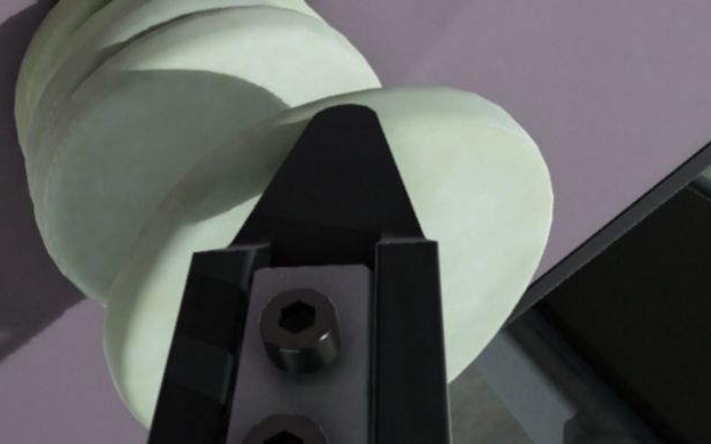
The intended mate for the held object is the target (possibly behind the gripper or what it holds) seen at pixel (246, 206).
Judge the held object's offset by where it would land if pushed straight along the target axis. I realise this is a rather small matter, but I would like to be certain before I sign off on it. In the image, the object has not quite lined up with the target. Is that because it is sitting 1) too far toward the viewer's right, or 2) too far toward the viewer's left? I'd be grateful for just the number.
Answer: 1

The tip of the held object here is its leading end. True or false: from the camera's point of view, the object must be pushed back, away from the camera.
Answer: True

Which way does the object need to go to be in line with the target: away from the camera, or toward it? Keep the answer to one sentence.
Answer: It needs to go away from the camera.
